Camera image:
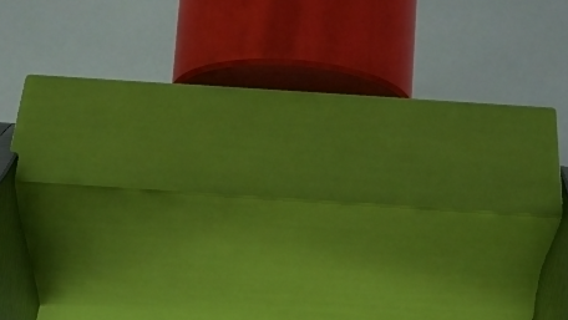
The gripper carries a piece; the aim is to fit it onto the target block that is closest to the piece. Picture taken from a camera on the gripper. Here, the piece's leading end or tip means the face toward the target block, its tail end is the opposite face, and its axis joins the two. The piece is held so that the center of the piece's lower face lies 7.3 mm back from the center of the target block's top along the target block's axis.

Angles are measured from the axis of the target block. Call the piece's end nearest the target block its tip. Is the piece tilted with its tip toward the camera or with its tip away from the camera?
It's tilted 23° with its tip away from the camera.
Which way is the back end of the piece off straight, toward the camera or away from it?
Toward the camera, by 23°.
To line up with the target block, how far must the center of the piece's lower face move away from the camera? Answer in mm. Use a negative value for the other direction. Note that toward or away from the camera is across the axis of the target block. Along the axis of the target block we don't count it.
0
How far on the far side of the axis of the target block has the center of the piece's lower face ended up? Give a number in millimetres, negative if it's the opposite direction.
0
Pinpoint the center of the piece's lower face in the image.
(287, 173)
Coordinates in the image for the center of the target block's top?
(291, 104)
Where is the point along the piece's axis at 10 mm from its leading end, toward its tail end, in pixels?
(281, 253)
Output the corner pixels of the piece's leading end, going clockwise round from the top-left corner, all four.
(25, 72), (557, 105), (516, 262), (51, 233)
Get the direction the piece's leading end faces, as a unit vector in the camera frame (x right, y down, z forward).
[0.05, -0.81, 0.59]
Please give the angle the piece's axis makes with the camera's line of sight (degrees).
51
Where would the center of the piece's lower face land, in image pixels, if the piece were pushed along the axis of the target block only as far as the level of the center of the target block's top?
(292, 105)
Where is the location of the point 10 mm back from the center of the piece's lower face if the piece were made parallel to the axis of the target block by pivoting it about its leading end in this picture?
(280, 270)
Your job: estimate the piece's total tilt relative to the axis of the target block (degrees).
23
